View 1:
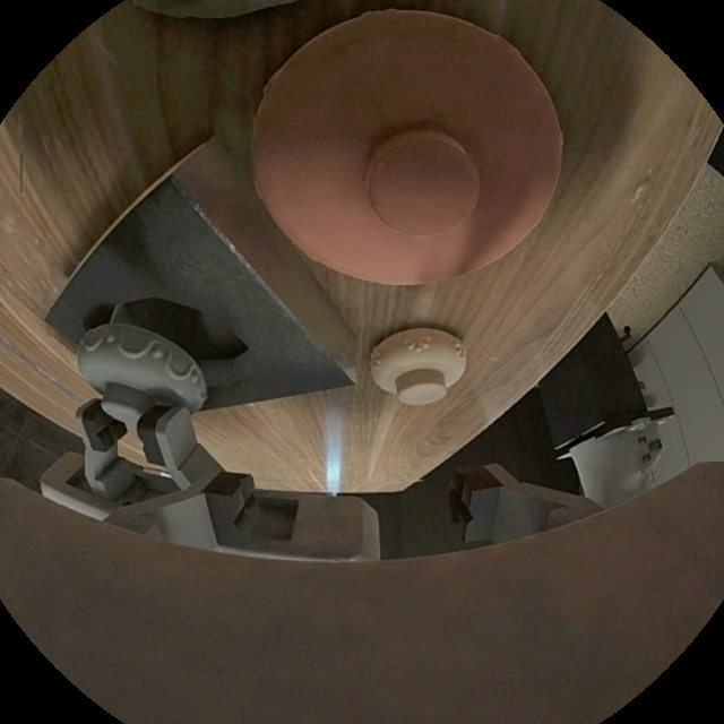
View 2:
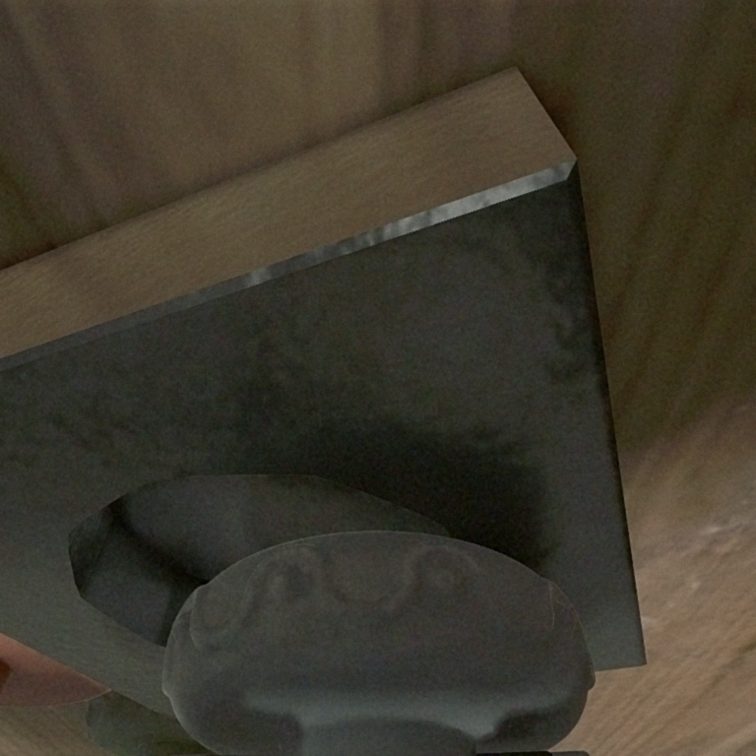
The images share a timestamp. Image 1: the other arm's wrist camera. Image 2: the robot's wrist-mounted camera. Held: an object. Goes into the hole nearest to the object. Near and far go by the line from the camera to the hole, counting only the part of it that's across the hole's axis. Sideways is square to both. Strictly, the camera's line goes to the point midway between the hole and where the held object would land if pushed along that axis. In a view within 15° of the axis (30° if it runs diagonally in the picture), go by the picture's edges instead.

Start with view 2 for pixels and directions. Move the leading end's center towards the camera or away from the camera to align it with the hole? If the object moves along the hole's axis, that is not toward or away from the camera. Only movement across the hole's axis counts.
Away
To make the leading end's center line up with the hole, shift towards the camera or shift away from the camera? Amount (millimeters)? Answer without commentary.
2 mm away
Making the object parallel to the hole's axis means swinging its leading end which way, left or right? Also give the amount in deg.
0°
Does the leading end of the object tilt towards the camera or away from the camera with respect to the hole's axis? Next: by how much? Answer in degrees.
0°
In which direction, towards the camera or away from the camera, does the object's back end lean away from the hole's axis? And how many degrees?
0°
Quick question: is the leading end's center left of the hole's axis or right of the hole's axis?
Right
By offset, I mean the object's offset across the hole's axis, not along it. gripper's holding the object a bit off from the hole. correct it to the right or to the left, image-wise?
to the left
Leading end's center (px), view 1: [146, 359]
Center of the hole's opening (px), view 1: [177, 351]
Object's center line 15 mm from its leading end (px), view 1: [135, 391]
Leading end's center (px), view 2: [378, 616]
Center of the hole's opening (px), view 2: [276, 594]
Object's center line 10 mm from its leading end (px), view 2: [378, 683]
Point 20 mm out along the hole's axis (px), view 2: [256, 731]
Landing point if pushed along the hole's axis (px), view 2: [378, 594]
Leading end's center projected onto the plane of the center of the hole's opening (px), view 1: [148, 352]
